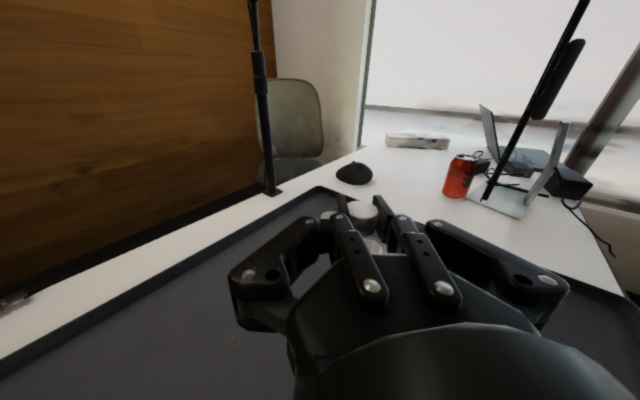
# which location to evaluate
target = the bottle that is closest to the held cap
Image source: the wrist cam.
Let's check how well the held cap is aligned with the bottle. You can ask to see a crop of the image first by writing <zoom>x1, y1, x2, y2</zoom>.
<zoom>310, 180, 410, 280</zoom>
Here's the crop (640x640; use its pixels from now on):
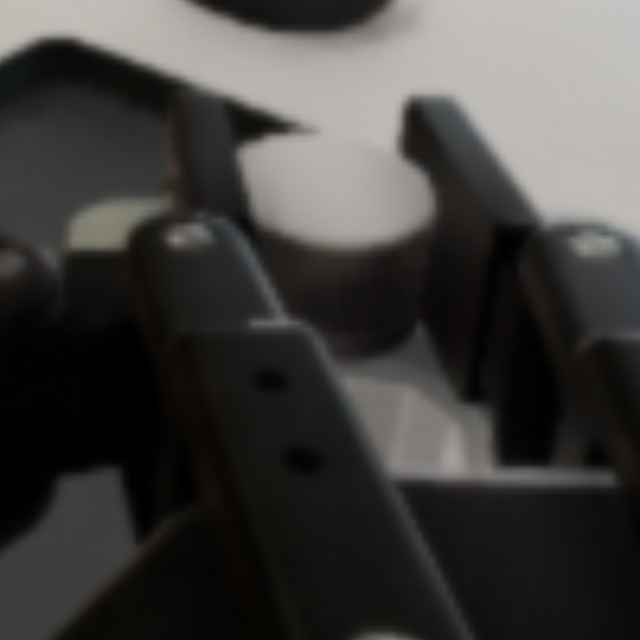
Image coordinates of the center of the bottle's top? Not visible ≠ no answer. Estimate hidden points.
[376, 436]
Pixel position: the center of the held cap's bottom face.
[311, 294]
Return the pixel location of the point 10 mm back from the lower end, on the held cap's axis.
[321, 227]
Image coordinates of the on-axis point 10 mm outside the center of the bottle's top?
[388, 371]
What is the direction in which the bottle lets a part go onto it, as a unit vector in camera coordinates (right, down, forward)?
[-0.01, 0.86, 0.51]
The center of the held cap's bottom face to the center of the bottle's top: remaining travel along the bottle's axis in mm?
10.3 mm
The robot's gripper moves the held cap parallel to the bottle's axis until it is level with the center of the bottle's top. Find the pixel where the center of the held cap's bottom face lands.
[303, 357]
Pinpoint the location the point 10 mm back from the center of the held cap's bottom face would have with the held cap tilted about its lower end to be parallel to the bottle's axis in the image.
[320, 227]
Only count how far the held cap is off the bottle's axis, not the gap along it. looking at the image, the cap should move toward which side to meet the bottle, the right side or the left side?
the right side
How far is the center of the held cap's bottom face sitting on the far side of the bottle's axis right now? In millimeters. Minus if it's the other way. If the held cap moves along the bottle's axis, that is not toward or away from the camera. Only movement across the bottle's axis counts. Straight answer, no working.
11.8
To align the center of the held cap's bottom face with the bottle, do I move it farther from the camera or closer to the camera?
closer
